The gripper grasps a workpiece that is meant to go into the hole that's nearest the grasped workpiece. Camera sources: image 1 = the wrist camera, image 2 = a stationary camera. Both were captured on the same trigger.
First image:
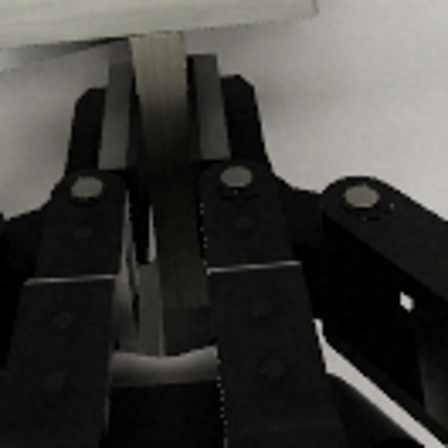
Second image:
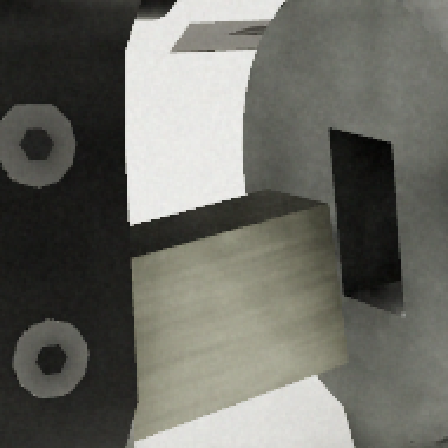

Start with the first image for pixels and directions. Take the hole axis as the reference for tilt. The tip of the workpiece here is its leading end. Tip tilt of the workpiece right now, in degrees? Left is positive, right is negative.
-4°
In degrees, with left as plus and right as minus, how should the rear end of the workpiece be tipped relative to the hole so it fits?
-4°
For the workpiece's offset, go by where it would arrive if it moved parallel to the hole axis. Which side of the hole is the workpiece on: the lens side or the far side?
the far side
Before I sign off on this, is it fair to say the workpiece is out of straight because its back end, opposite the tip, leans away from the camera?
Yes
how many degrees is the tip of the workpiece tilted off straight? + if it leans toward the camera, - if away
+2°
